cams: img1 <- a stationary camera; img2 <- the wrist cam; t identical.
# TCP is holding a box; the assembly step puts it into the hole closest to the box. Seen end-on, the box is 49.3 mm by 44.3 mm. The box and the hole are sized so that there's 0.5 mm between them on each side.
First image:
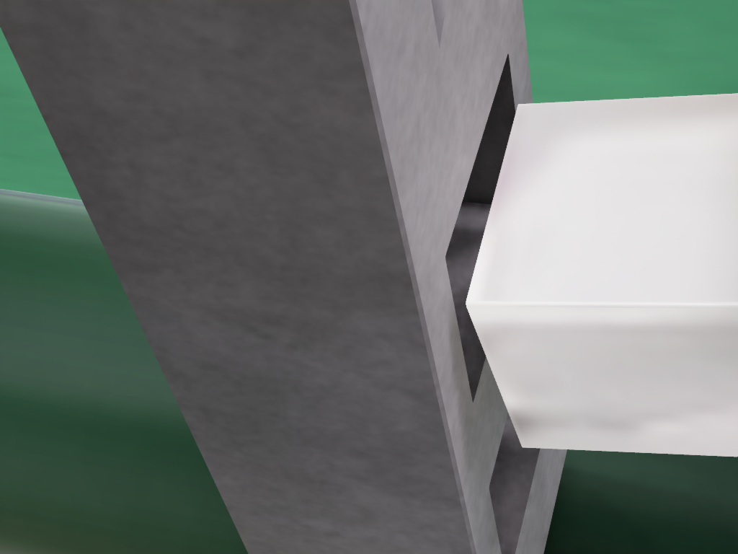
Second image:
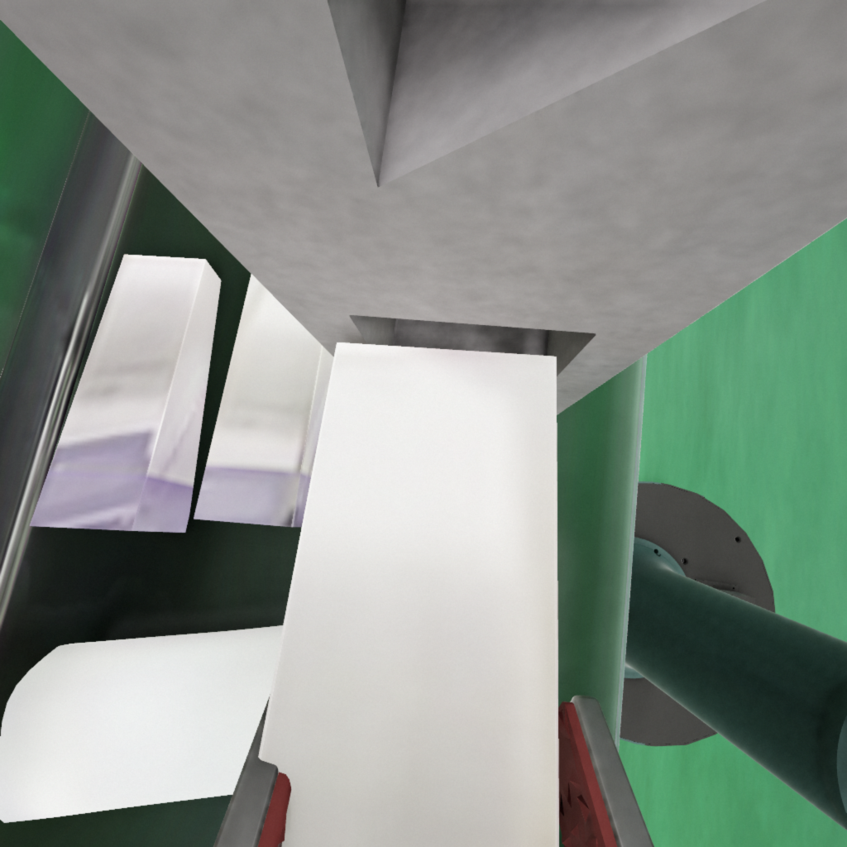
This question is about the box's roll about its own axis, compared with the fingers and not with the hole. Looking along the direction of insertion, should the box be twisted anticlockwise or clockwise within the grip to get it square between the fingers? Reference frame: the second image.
clockwise
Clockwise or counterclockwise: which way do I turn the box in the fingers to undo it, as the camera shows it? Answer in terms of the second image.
clockwise
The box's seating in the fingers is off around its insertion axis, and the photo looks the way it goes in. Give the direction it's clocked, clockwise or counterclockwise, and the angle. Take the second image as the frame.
counterclockwise, 7°
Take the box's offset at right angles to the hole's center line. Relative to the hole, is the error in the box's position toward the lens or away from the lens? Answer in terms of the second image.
Away from the lens
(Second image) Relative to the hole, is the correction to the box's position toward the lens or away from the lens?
Toward the lens
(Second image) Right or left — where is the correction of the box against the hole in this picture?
Right
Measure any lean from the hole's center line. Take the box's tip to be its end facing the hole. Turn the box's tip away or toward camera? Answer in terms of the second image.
toward
